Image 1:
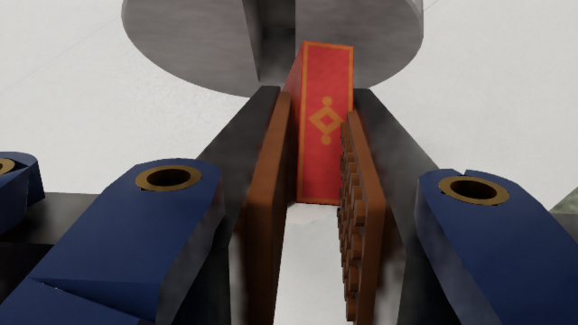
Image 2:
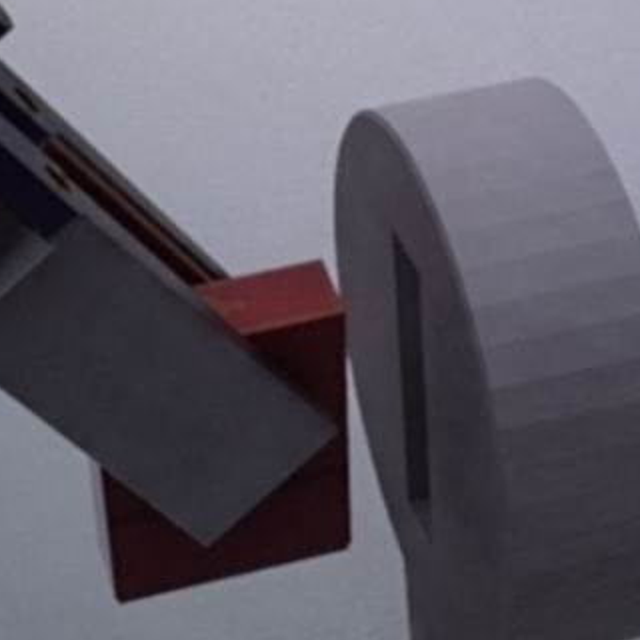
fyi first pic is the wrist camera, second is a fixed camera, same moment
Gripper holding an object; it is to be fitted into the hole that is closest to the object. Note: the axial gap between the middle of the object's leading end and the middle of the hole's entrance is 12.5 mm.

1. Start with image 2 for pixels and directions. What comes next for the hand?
Roll the object 10° counterclockwise, as seen from its tail end. Move the object 11.1 mm away from the camera. Then guide it straight in.
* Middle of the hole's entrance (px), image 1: (273, 48)
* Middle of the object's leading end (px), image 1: (306, 84)
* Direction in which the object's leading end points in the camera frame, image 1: [0.05, -0.97, 0.22]
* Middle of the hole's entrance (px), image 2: (413, 391)
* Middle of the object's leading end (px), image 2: (338, 408)
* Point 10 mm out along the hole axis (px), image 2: (340, 407)
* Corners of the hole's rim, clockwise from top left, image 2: (391, 227), (419, 272), (433, 550), (407, 500)
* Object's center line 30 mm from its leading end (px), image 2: (107, 461)
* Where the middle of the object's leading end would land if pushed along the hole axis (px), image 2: (432, 388)
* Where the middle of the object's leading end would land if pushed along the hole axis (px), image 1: (308, 37)
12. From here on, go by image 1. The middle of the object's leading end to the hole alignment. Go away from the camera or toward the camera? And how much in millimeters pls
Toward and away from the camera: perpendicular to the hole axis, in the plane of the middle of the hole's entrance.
Away, 6.8 mm
